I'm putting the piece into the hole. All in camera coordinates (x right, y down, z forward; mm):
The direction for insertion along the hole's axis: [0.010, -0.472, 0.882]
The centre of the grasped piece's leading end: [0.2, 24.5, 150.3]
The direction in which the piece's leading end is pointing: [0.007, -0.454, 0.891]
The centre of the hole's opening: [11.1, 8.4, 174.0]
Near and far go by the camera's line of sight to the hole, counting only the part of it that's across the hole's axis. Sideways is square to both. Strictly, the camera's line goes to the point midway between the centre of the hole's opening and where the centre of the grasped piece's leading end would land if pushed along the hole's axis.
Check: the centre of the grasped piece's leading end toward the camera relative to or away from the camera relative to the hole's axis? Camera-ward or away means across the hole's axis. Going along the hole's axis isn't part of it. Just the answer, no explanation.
away

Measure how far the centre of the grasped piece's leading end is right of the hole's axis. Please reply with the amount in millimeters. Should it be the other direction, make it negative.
-10.8

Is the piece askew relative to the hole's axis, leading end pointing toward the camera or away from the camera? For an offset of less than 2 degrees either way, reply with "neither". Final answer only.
neither

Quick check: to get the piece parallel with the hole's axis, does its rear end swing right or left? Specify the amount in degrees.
0 degrees
